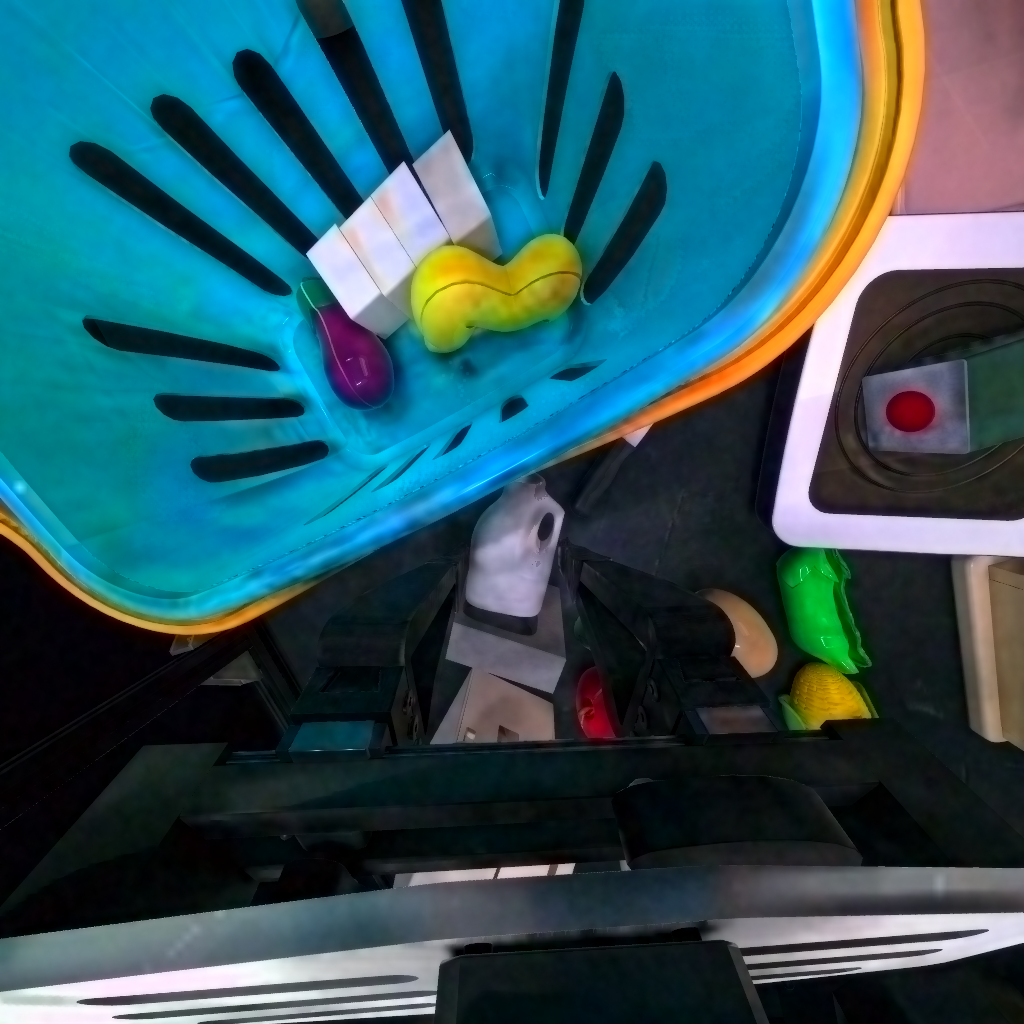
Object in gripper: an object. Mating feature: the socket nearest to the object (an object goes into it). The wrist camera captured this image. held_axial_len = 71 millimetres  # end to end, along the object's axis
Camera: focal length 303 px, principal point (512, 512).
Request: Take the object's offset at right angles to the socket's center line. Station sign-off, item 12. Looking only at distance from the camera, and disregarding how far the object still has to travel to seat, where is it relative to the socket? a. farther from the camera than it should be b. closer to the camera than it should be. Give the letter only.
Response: b
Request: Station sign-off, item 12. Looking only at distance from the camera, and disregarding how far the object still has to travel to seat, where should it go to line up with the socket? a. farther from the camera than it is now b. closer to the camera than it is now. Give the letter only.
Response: a
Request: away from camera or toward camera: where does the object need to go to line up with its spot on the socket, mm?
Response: away from camera, 4 mm
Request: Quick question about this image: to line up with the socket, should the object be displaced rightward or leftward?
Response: It should be displaced rightward.
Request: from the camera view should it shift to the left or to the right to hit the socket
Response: to the right
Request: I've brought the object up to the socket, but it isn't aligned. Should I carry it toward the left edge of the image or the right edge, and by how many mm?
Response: The right edge, 1 mm
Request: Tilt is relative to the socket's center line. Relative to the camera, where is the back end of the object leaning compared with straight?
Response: Toward the camera
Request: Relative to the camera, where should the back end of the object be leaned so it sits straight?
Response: Away from the camera
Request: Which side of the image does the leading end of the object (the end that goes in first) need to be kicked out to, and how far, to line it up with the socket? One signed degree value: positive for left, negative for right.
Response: 5°
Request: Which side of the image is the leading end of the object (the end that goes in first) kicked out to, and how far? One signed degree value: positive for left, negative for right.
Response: -5°
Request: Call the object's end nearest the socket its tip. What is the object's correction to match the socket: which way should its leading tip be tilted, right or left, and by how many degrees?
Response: Left, 5 degrees
